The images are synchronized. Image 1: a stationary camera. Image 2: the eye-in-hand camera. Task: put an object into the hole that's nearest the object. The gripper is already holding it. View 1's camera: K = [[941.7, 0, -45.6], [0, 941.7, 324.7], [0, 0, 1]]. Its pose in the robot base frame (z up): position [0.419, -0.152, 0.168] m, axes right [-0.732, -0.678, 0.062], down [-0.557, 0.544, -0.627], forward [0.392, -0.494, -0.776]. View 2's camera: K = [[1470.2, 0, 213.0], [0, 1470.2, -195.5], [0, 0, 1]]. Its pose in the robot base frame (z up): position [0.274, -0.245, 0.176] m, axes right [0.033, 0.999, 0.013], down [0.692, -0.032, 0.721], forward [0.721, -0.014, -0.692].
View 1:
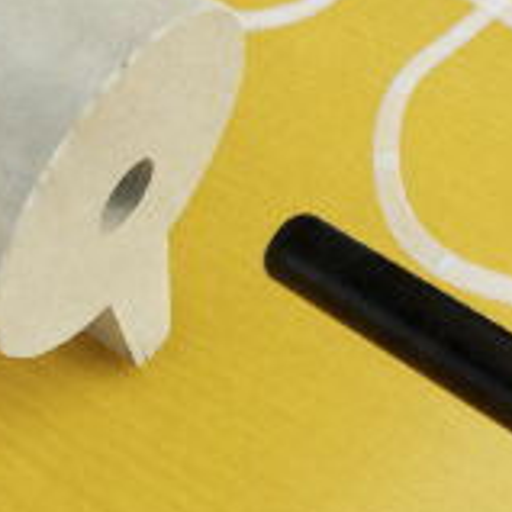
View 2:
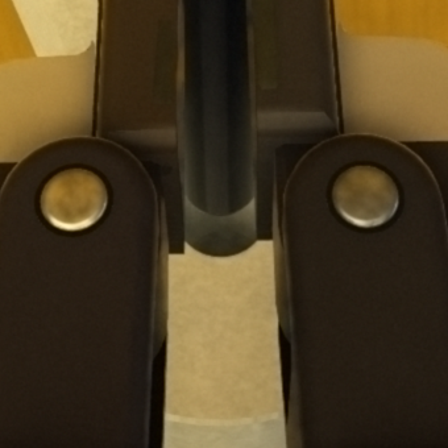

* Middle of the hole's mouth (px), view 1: (126, 197)
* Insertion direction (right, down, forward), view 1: [-0.73, -0.56, 0.39]
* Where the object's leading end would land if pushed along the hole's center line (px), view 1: (137, 153)

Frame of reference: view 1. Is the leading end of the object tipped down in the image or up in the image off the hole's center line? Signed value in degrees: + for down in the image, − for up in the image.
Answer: -1
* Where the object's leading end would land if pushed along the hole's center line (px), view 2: (224, 271)
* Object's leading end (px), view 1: (276, 237)
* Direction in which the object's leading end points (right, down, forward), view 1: [-0.72, -0.57, 0.40]
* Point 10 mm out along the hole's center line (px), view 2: (219, 179)
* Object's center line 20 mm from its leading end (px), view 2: (218, 103)
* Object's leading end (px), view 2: (220, 189)
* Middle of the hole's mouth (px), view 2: (221, 214)

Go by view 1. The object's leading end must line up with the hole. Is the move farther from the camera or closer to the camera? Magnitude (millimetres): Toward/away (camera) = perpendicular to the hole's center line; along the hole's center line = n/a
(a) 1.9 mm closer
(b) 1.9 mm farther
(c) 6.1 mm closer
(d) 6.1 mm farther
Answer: d

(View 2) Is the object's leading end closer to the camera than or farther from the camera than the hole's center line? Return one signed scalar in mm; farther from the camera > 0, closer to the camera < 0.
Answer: -8.6

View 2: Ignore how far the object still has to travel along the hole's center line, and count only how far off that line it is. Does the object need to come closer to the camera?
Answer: No.
